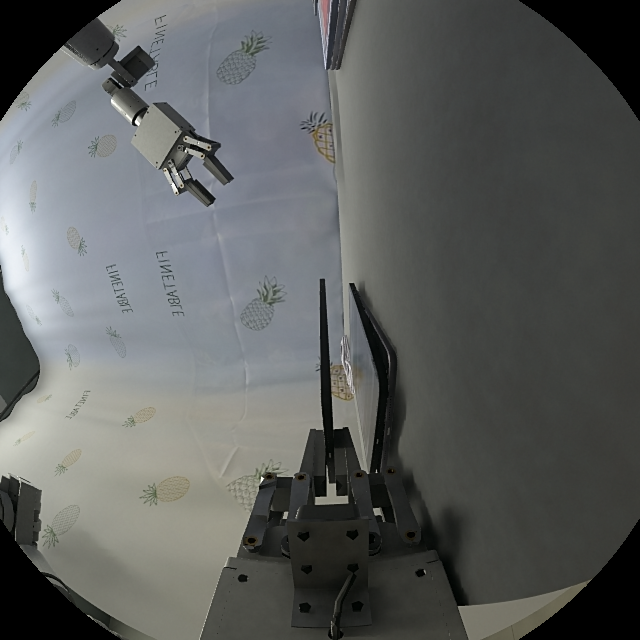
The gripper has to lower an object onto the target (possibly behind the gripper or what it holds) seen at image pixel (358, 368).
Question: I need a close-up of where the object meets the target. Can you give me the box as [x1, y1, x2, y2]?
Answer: [190, 190, 560, 560]
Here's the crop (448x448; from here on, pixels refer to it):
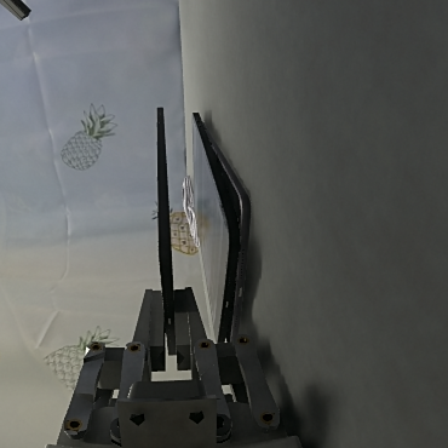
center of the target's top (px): (204, 216)
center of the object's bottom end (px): (170, 219)
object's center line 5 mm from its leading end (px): (164, 220)
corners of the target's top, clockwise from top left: (191, 109), (230, 232), (216, 349), (193, 209)
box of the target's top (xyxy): [191, 109, 230, 349]
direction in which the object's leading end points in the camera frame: [1.00, -0.06, -0.03]
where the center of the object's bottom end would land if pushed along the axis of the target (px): (206, 217)
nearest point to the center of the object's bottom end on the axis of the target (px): (169, 219)
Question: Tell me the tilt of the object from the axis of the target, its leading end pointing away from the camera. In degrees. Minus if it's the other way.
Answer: 0.0
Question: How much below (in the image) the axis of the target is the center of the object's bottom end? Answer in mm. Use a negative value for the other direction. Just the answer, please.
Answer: 0.6
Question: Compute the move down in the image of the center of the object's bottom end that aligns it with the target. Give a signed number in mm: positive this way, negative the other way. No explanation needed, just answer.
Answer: -0.6
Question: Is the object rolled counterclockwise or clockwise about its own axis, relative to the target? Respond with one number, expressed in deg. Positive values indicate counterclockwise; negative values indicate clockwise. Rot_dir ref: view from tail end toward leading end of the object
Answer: -2.7
